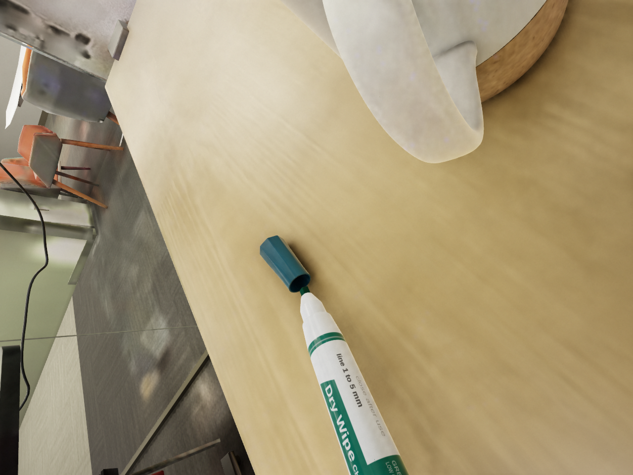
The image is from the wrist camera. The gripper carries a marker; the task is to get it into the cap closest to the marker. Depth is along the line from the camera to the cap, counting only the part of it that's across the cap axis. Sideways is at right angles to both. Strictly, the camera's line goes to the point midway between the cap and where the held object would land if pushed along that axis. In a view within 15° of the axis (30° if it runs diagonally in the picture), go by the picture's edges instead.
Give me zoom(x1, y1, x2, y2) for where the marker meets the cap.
zoom(260, 230, 360, 330)
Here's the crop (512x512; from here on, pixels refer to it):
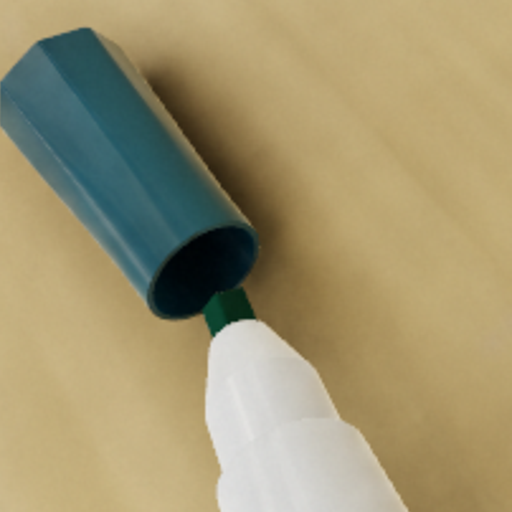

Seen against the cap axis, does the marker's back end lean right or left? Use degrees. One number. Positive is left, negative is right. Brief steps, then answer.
Leading end at [225, 291]
20 mm back along its center line: [284, 435]
If it were straight, that would be at [331, 427]
The difference has a component of 41.8 px left
At about 10.25 px/mm, that's 41.8 / 10.25 = 4.1 mm
Its back end leans asin(4.1 / 20) = 12° that way, so its leading end points right
So: 12

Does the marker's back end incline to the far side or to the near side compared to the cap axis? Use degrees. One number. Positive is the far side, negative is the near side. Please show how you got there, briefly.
If it were straight, the marker would be seen about 58° from end-on
It's seen about 49° from end-on
Its back end leans 58 - 49 = 9° to the near side, so its leading end points to the far side
So: -9

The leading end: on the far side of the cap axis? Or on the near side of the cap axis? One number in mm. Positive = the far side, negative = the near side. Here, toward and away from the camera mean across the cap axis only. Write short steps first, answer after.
Leading end at [225, 291], cap at [204, 271]
Gap along the axis ≈ 5.3 mm
Pushed straight in, it lands at [200, 259]
Its miss has a component of 12.5 px to the near side
Scale that way ≈ 5.03 px/mm
Offset = 12.5 / 5.03 = 2.5 mm
So: -2.5
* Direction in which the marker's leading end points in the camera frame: [-0.32, -0.59, 0.74]
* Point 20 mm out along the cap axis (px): [305, 401]
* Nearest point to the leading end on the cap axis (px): [229, 304]
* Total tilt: 16 deg
